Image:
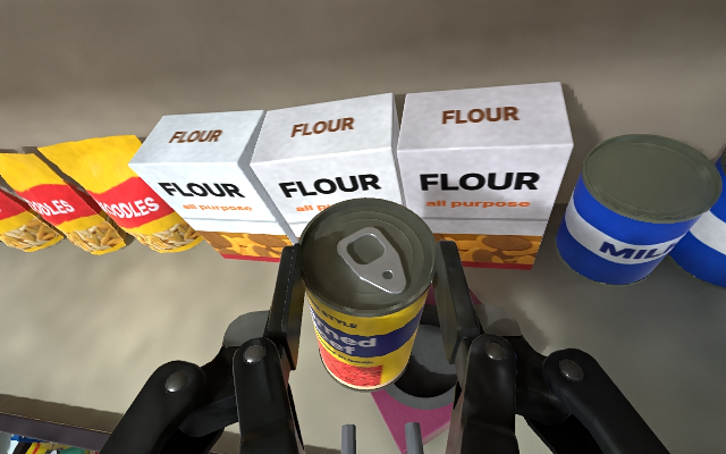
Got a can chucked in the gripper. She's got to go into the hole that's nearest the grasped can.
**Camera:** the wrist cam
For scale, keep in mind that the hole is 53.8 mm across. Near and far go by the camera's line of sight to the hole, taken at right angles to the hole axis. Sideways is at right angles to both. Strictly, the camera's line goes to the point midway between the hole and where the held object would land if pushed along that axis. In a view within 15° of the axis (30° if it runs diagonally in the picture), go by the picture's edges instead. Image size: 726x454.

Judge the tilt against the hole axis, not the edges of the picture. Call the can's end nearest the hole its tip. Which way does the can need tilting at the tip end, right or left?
Right
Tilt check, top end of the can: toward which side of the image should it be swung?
Left
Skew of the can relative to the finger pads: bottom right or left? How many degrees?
0 degrees
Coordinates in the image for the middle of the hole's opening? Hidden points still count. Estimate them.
[422, 352]
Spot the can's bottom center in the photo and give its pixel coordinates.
[365, 343]
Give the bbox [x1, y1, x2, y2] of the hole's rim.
[381, 312, 466, 397]
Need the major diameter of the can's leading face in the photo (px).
93 px
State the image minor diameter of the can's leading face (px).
90 px
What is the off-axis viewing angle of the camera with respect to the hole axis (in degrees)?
16 degrees
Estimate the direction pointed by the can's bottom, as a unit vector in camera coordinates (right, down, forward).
[0.00, 0.63, 0.77]
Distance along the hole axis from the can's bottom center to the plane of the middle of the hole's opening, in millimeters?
37.4 mm
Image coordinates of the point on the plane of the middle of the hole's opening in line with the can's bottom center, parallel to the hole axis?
[377, 361]
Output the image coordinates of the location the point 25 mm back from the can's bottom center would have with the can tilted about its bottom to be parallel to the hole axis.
[355, 328]
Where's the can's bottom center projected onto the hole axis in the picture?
[417, 333]
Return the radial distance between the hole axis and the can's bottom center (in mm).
30.3 mm
